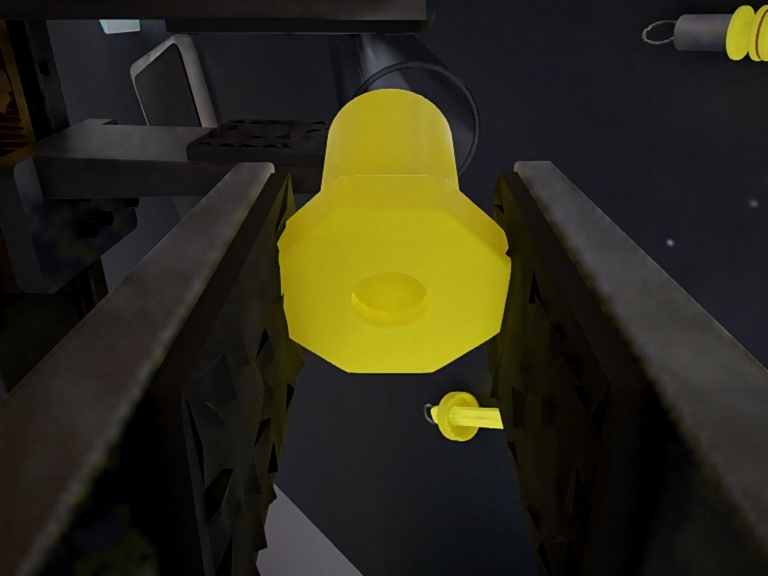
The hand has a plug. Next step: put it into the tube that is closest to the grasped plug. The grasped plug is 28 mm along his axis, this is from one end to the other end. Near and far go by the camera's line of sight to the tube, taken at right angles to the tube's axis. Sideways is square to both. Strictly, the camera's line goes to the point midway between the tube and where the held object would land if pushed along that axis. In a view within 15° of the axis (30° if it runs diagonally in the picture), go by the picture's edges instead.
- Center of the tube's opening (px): (412, 134)
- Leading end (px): (389, 144)
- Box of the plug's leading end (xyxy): [327, 87, 451, 193]
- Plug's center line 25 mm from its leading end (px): (390, 277)
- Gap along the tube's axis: 4 mm
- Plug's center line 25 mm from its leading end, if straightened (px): (416, 213)
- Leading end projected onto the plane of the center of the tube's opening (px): (386, 135)
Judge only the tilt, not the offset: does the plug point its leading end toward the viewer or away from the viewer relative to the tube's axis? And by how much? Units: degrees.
Toward, 14°
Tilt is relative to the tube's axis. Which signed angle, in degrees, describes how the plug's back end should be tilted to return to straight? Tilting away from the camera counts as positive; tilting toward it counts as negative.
-14°
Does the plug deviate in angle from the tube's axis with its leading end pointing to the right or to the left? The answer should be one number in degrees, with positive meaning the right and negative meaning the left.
12
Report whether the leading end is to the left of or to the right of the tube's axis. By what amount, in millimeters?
Left, 3 mm
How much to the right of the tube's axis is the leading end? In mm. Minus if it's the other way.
-3
